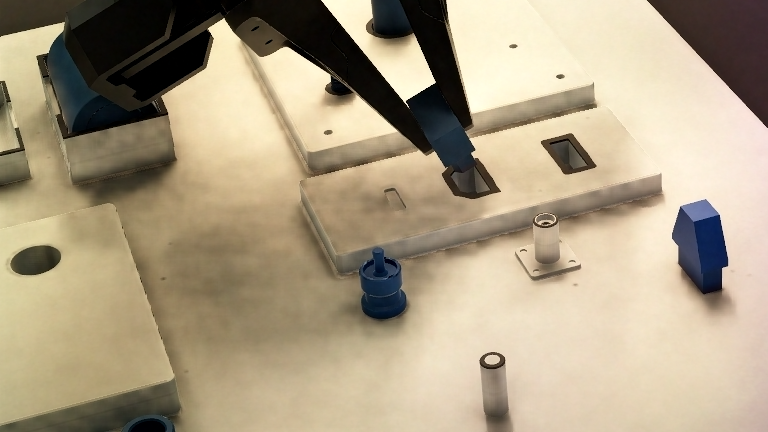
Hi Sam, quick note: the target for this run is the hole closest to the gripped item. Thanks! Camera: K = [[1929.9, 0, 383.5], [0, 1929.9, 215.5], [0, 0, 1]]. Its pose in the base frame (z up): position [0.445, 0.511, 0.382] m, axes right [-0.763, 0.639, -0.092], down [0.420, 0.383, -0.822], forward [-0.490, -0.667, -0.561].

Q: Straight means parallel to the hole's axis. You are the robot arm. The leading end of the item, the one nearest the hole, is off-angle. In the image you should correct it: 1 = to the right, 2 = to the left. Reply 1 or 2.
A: 2
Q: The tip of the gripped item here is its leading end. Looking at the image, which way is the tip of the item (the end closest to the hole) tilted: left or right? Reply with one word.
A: right
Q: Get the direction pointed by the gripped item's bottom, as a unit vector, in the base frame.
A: [-0.45, -0.13, -0.88]
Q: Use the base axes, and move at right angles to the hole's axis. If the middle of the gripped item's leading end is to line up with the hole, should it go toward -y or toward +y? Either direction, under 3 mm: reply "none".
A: +y
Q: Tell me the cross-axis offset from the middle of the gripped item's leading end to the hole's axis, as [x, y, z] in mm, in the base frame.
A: [-1.0, 3.6, 0.0]
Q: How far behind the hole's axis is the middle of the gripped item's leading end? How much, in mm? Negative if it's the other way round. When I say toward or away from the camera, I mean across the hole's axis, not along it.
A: 2.2
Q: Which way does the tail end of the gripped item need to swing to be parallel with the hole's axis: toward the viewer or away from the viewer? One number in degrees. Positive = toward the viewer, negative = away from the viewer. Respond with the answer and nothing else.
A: -24
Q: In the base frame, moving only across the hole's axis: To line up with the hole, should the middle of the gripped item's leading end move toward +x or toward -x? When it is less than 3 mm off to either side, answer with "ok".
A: ok
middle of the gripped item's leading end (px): (457, 153)
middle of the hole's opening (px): (468, 179)
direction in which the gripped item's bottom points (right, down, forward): [0.34, 0.48, 0.81]
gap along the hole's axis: 9.6 mm
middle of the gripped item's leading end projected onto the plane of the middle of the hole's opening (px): (459, 176)
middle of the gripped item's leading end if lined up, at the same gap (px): (467, 156)
